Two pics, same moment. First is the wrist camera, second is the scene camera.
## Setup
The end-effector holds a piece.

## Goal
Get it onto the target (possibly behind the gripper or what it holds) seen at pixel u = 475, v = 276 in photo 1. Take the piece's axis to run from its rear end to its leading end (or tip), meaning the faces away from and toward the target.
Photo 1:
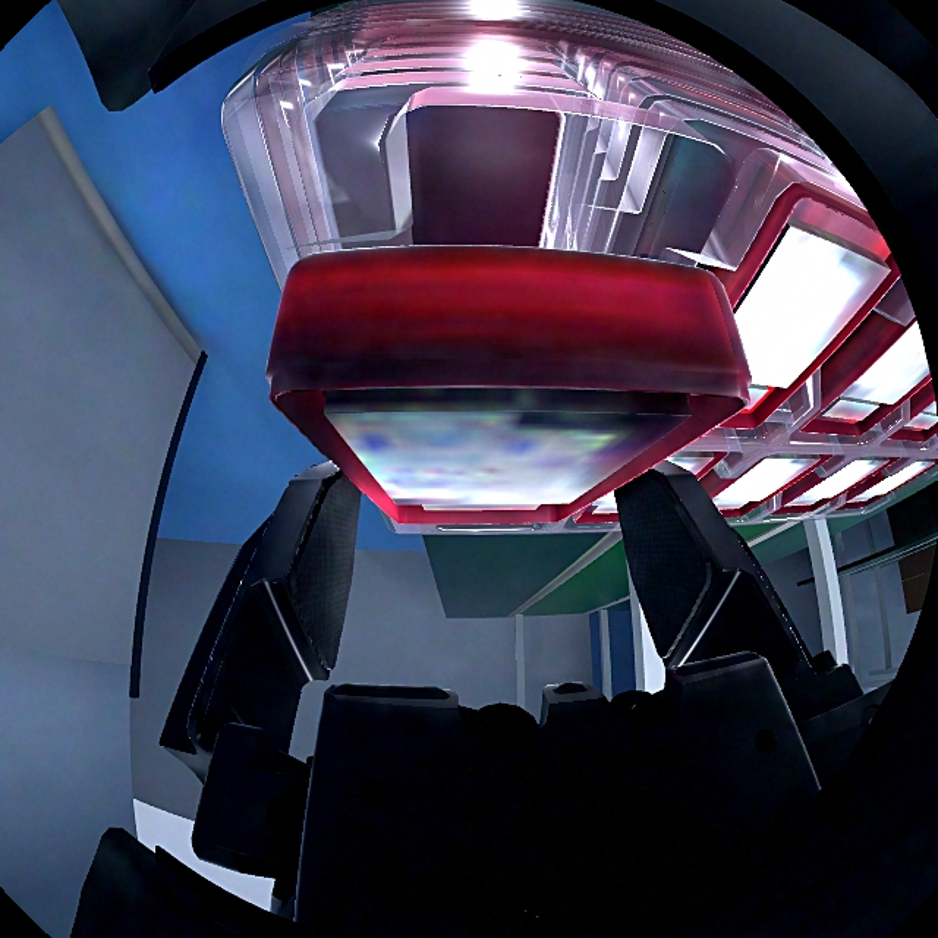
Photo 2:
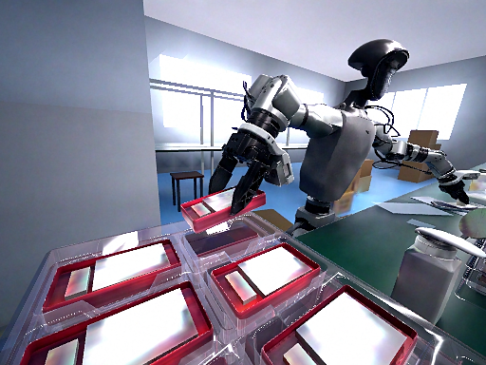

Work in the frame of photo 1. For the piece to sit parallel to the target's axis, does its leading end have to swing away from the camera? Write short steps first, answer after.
Leading end at (488, 412)
10 mm back along its center line: (489, 452)
If it were straight, that would be at (490, 450)
The difference has a component of 3.5 px away from the camera
At about 1.99 px/mm, that's 3.5 / 1.99 = 1.8 mm
Its rear end leans asin(1.8 / 10) = 10° that way, so its leading end points towards the camera
So: yes
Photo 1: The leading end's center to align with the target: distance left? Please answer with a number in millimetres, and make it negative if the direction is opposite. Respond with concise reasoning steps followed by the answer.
Leading end at (488, 412), target at (475, 276)
Gap along the axis ≈ 48.7 mm
Pushed straight on, it lands at (482, 277)
Its miss has a component of 6.9 px right
Scale that way ≈ 3.33 px/mm
Offset = 6.9 / 3.33 = 2.1 mm
So: 2.1
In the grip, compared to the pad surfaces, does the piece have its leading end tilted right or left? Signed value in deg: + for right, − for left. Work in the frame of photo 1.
0
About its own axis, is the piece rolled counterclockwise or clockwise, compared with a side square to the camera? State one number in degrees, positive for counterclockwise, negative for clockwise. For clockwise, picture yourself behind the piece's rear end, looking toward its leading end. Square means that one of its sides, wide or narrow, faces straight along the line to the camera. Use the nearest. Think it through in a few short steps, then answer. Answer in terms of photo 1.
Across its leading end, its midline runs from (366, 413) to (606, 413)
Square to the camera, that would run from (368, 416) to (608, 410)
So it's rolled about 5° clockwise
So: -5
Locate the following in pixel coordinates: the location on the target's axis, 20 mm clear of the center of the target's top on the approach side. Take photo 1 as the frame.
(477, 323)
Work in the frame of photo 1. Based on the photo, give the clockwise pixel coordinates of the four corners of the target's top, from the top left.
(400, 99), (567, 105), (516, 383), (424, 383)
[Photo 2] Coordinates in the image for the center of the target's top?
(224, 238)
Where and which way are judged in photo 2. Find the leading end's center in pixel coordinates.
(225, 210)
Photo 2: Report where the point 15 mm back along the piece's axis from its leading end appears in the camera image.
(224, 201)
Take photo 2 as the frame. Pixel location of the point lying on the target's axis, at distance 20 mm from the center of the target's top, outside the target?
(224, 226)
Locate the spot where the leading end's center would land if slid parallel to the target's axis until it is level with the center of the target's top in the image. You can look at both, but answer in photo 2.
(224, 239)
